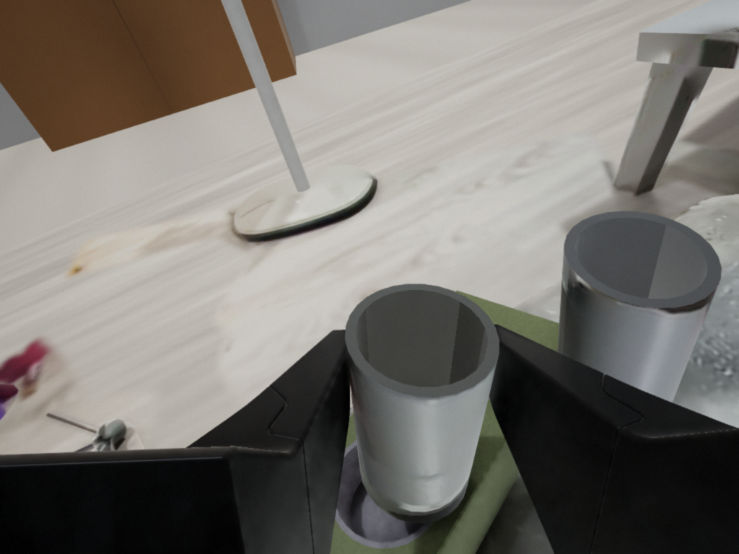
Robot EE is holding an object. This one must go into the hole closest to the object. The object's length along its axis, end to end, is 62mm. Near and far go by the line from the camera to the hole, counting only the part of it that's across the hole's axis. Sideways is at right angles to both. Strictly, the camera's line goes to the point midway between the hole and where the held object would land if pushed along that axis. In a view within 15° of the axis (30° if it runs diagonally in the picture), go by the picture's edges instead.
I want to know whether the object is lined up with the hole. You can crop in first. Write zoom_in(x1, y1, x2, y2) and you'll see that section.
zoom_in(240, 244, 550, 554)
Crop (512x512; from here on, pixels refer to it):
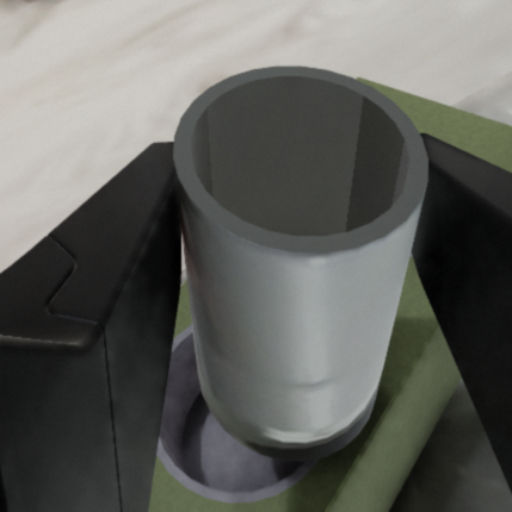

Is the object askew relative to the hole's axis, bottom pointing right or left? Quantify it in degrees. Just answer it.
Left, 11°

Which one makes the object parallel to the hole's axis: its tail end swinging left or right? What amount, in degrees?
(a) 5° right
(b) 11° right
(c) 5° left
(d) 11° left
d

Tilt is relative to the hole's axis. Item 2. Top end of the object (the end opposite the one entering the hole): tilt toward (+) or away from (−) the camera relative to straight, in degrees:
5°
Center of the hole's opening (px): (238, 395)
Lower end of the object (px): (285, 367)
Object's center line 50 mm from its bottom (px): (294, 204)
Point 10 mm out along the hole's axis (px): (227, 371)
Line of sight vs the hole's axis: 28°
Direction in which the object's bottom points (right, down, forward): [0.04, 0.76, 0.65]
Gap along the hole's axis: 8.1 mm
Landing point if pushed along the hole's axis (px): (293, 387)
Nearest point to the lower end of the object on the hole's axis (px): (229, 376)
